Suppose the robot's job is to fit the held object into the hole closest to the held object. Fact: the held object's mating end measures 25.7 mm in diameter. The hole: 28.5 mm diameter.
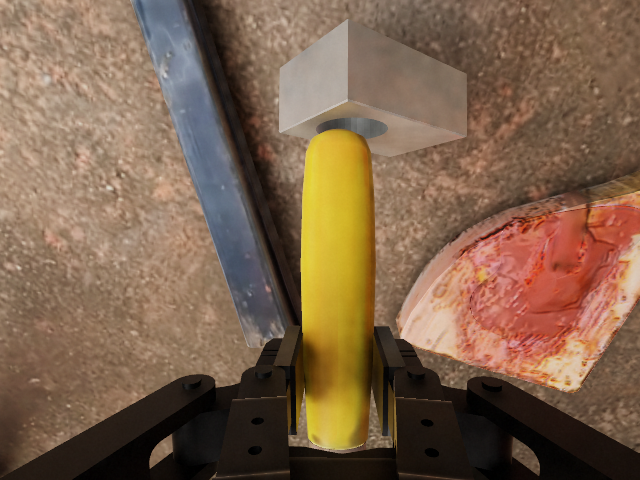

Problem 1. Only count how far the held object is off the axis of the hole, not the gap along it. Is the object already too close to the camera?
Yes

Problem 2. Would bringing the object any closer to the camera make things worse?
Yes

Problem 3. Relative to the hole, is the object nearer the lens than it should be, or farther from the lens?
Nearer

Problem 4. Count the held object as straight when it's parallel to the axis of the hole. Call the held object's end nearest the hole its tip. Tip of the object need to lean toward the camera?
Yes

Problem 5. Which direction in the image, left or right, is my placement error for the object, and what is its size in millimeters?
Left, 5.2 mm

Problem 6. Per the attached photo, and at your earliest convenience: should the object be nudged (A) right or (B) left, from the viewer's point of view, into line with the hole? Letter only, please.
A

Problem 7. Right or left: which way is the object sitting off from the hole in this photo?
left
